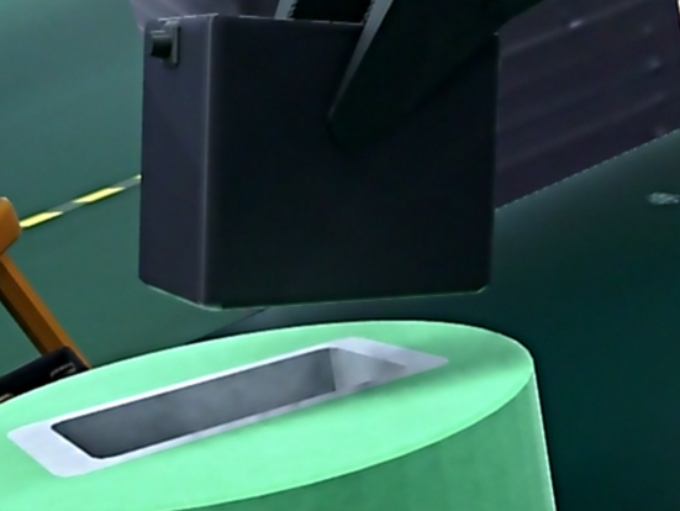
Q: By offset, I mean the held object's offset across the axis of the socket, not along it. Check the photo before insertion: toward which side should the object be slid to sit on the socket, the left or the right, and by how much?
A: The left, 16 mm
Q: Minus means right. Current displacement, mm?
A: -16 mm
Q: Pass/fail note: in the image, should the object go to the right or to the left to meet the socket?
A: To the left
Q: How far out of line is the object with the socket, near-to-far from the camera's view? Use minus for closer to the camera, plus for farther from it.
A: -6 mm
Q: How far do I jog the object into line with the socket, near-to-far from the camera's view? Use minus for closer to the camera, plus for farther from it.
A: +6 mm
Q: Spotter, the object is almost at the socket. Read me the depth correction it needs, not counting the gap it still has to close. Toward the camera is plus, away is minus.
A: -6 mm
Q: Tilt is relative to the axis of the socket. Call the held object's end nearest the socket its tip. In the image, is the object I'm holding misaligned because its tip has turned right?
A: No
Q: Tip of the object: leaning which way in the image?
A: Left
